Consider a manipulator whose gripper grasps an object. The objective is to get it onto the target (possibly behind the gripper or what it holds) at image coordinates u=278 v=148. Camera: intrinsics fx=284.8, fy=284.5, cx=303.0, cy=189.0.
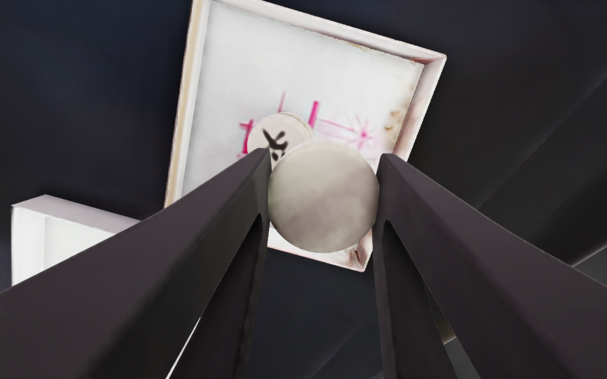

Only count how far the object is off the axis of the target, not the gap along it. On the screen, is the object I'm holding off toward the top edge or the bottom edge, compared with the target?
bottom
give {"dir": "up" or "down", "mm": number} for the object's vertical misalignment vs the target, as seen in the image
{"dir": "down", "mm": 3.9}
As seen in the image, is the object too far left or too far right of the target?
Too far right
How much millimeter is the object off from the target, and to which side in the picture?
17.4 mm to the right
